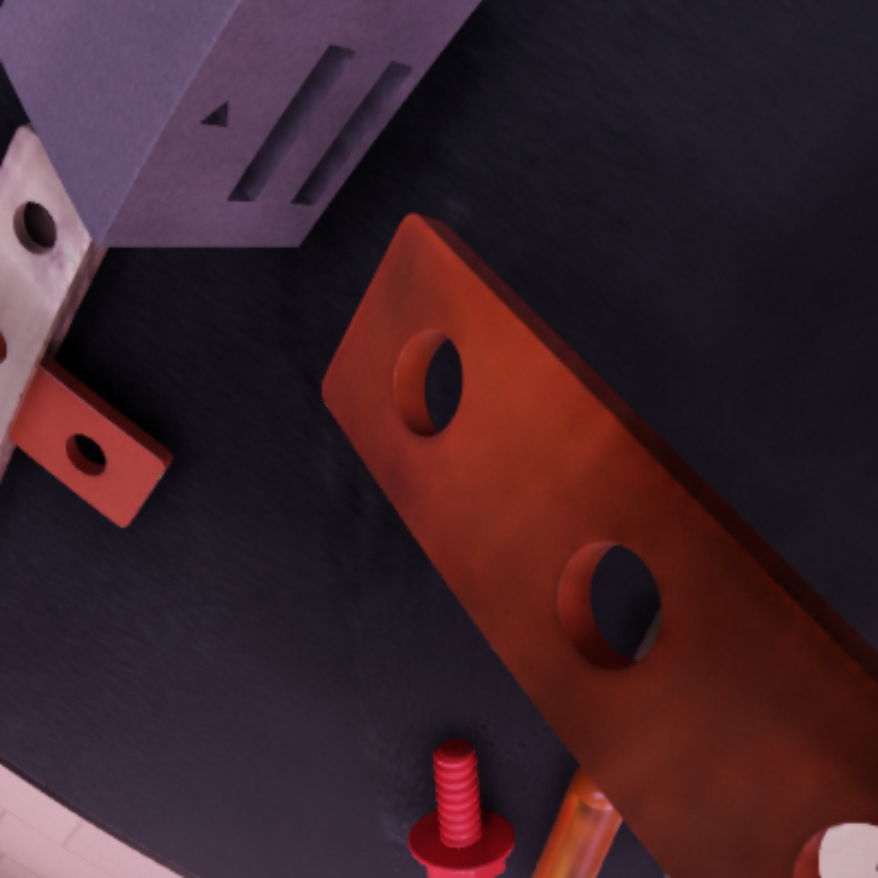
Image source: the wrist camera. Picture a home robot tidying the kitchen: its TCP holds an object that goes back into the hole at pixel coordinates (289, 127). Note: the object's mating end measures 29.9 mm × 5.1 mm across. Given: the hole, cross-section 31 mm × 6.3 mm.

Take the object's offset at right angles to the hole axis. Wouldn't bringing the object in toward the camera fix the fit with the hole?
No
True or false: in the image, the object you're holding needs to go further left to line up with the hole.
False
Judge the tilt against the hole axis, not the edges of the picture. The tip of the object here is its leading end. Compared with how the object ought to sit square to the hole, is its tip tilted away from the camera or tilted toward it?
Away from the camera
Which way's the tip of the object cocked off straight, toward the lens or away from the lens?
Away
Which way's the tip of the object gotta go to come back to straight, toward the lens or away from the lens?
Toward
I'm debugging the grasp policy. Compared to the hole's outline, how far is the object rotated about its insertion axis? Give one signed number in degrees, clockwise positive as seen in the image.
-2°
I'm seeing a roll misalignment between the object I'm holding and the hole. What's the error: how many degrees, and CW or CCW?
2° CCW
